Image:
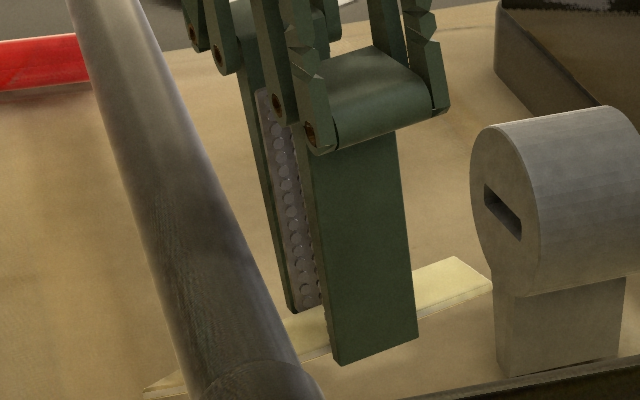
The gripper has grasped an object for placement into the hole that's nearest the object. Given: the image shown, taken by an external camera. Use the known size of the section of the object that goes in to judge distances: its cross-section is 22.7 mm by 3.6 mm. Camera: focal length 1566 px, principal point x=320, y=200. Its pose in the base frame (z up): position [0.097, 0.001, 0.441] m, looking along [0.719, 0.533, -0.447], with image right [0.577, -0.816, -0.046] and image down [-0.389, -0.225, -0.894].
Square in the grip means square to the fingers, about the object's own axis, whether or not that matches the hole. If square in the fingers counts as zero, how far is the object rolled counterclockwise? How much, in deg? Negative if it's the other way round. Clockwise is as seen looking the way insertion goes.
5.3
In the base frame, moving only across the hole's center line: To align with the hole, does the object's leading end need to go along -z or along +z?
+z
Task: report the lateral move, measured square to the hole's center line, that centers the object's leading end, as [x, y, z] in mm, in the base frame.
[0.5, 0.7, 16.8]
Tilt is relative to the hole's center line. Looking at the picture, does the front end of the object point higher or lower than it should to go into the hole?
higher
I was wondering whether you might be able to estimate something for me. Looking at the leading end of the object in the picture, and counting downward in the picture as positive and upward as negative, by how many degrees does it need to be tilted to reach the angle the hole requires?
+8.6°
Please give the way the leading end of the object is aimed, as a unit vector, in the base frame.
[0.86, -0.51, 0.11]
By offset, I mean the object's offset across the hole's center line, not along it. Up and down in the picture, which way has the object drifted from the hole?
Down
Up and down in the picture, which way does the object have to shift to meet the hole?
Up
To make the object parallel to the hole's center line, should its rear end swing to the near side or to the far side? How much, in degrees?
2.6° to the far side
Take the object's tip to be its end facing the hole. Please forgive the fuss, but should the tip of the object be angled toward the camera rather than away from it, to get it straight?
Yes
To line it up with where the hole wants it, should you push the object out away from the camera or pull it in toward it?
Pull in
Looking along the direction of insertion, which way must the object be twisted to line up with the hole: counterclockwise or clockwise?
clockwise
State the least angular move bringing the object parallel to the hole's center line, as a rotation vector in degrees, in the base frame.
[4, 5, -7]
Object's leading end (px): x=474, y=272
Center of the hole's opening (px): x=502, y=212
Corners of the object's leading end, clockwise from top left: x=455, y=254, x=493, y=279, x=495, y=291, x=457, y=265
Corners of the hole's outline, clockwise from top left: x=483, y=181, x=521, y=220, x=521, y=243, x=483, y=203
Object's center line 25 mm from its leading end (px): x=395, y=302
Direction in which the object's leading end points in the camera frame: [0.90, -0.31, 0.30]
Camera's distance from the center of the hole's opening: 43.6 cm
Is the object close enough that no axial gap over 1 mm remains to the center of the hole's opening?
No
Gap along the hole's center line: 0.85 cm
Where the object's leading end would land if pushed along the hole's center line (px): x=502, y=266
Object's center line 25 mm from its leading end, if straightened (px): x=390, y=289
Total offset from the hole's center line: 1.68 cm
